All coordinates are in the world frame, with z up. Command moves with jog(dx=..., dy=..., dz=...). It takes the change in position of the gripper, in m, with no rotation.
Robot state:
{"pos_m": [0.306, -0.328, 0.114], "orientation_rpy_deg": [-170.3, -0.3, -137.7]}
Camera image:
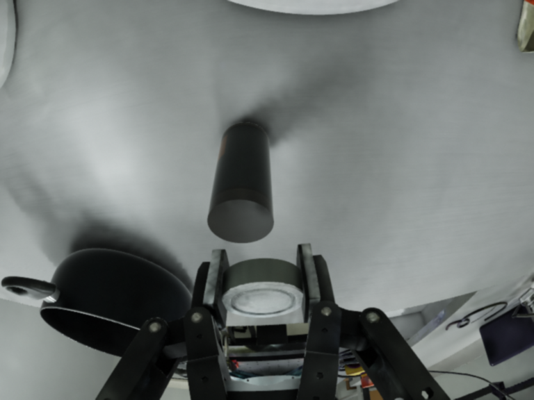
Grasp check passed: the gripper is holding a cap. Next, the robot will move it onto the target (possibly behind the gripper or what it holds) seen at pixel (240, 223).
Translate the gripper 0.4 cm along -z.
jog(dx=0.000, dy=0.000, dz=-0.004)
